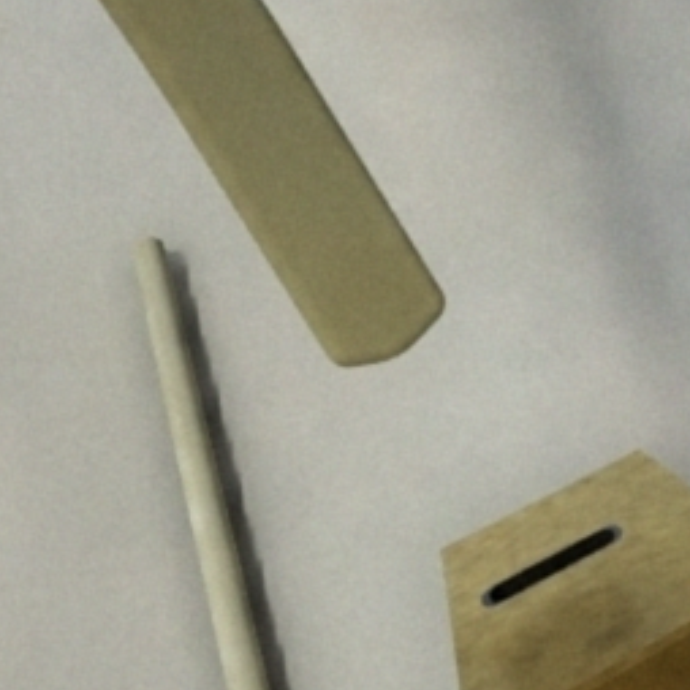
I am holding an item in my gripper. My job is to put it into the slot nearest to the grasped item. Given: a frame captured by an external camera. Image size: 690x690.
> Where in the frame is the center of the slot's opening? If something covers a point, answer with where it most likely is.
[553, 564]
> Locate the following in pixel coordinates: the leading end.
[403, 352]
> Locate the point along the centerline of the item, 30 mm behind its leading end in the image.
[229, 53]
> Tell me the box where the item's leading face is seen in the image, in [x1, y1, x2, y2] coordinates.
[354, 325, 451, 381]
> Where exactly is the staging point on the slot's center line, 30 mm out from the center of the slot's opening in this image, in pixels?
[428, 288]
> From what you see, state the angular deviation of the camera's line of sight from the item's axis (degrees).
77°
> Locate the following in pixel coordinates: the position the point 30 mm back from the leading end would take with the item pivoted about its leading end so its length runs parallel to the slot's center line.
[265, 51]
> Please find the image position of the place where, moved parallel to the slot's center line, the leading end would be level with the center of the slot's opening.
[511, 586]
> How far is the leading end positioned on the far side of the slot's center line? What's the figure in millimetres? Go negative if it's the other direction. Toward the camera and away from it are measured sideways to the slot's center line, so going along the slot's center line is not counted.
0.0
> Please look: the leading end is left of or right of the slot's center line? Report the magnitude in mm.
Left, 4.5 mm
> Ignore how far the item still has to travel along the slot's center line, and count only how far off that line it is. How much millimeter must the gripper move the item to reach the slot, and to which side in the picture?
4.5 mm to the right
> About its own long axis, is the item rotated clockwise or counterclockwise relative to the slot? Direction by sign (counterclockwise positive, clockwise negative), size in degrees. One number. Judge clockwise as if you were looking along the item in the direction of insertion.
8
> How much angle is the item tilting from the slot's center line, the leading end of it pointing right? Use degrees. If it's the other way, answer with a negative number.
5
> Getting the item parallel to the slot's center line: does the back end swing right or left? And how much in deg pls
Right, 5°
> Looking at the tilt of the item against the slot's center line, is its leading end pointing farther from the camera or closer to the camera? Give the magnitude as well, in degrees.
Farther, 9°
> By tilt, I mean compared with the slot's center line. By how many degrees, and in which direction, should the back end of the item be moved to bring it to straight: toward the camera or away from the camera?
9°, away from the camera
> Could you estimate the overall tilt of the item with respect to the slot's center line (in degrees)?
10°
